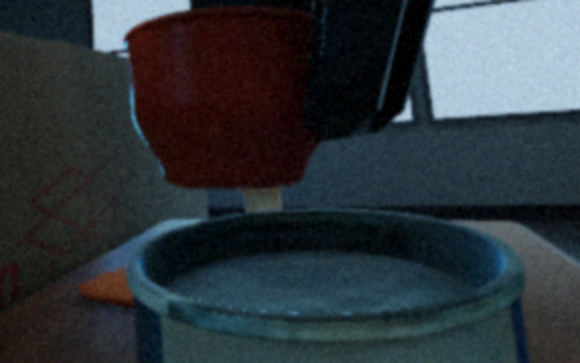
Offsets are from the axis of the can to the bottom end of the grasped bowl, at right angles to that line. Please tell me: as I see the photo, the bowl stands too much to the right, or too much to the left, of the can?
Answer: Too much to the left
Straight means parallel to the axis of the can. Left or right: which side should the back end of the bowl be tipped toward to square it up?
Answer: Left
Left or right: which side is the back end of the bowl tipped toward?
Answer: Right
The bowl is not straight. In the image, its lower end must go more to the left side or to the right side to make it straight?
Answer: right
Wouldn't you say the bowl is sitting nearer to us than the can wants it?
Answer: No
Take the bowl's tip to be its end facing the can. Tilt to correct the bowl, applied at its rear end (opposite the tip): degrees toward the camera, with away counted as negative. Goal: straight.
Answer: 5°
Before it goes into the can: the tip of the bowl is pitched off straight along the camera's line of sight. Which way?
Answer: Toward the lens
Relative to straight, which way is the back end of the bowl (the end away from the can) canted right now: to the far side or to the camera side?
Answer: Far side
